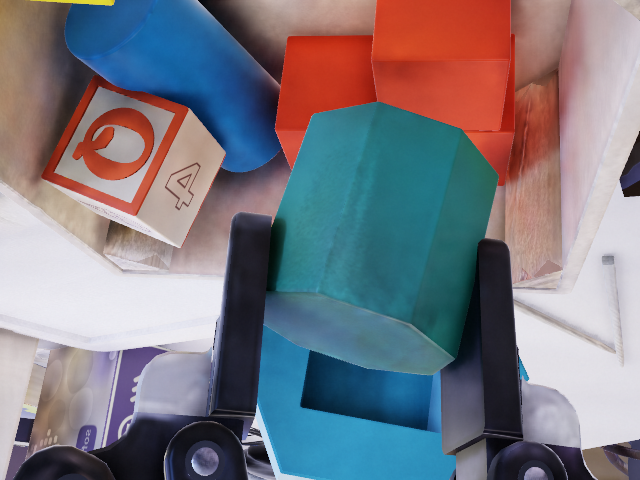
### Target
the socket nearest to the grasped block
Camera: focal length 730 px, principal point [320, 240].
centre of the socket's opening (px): [380, 350]
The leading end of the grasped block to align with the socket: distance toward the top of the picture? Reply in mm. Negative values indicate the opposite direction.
-2
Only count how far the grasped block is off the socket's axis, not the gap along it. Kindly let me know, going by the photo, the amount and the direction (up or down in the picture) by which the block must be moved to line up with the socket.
Down, 2 mm
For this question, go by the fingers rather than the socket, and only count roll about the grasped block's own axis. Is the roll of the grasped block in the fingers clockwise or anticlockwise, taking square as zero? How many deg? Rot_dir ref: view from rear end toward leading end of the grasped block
14° clockwise
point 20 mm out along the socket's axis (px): [391, 335]
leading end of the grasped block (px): [356, 275]
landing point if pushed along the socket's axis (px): [327, 343]
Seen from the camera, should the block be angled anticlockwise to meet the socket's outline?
Yes
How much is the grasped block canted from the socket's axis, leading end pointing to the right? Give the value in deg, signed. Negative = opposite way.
-2
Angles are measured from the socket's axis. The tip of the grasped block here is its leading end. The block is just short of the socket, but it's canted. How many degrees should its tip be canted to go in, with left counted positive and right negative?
-2°
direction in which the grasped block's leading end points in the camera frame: [-0.12, 0.35, 0.93]
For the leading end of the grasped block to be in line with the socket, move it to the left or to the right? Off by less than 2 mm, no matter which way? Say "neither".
right
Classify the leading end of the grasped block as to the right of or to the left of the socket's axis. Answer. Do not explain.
left
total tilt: 2°
